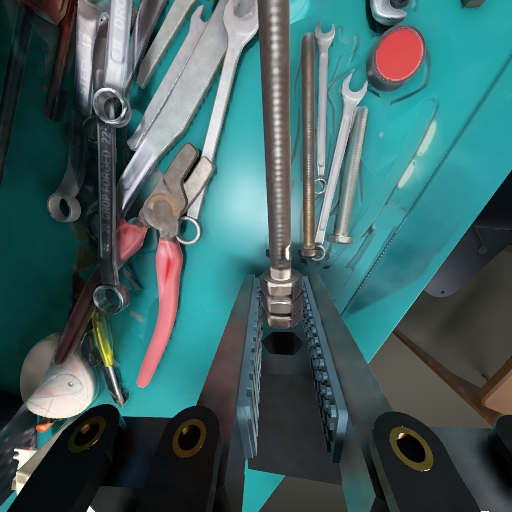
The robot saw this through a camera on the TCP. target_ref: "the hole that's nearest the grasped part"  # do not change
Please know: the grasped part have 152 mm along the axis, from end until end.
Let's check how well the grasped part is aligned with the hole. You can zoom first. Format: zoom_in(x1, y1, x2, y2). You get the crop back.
zoom_in(190, 170, 420, 400)
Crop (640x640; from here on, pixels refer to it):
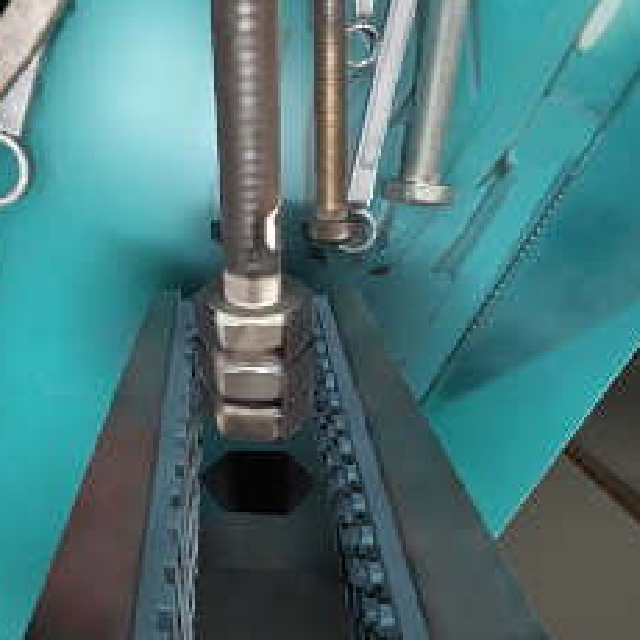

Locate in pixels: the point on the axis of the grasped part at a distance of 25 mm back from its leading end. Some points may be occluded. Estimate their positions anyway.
(252, 280)

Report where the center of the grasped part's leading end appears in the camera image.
(256, 409)

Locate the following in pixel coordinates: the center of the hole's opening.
(257, 479)

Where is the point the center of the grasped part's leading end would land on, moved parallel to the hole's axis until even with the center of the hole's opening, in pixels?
(257, 479)

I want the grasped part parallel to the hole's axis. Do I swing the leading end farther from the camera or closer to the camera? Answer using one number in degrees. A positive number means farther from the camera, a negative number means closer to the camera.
-11

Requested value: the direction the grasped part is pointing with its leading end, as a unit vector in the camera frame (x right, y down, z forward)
[0.07, 0.91, 0.40]

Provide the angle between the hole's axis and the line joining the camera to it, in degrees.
56

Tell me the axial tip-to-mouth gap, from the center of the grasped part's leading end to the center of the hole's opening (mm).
14

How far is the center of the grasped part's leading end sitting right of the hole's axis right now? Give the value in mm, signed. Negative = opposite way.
0
